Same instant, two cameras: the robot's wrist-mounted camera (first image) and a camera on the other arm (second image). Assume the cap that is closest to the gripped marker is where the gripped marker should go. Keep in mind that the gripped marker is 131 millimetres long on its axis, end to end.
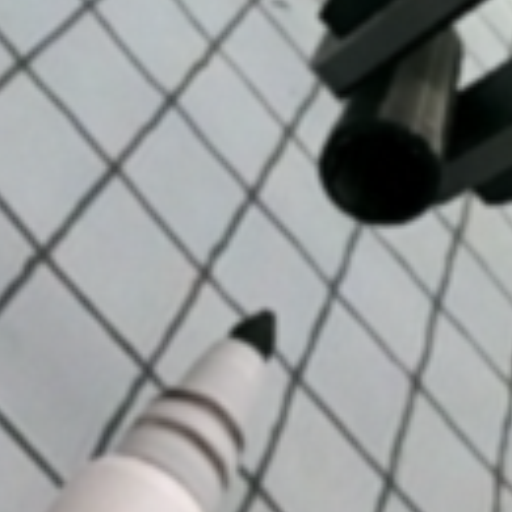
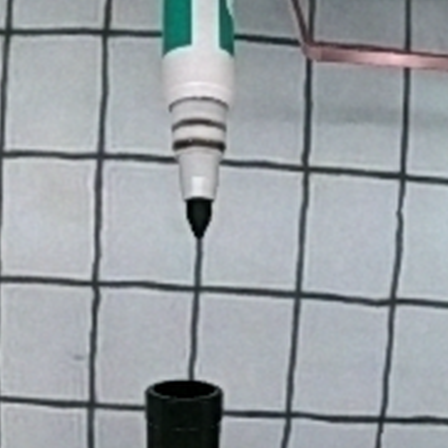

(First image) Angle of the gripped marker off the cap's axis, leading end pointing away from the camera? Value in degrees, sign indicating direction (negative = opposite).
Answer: -14

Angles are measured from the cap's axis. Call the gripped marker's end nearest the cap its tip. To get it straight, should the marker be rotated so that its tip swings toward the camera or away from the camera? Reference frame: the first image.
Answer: Away from the camera

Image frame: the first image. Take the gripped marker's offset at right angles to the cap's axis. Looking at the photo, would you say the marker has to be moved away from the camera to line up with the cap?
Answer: No

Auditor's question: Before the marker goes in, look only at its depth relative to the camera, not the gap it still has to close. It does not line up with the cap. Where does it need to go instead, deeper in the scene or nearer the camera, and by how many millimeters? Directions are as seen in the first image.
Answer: Nearer the camera, 5 mm

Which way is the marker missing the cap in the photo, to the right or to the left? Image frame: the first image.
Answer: It's missing it to the left.

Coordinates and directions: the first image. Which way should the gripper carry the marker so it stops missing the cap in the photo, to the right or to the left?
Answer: It should carry it to the right.
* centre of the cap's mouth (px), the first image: (378, 175)
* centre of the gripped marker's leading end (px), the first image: (269, 313)
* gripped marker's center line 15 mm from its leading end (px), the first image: (212, 404)
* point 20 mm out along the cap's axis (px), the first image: (352, 253)
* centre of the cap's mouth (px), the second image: (184, 389)
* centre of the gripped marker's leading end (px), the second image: (199, 238)
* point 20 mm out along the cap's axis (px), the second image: (185, 292)
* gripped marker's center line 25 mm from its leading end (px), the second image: (198, 126)
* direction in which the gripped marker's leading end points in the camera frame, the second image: [-0.01, 0.99, -0.11]
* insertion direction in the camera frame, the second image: [0.00, 0.98, 0.18]
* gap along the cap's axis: 30 mm
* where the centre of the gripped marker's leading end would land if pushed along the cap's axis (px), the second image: (197, 379)
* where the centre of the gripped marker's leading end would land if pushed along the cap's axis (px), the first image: (319, 190)
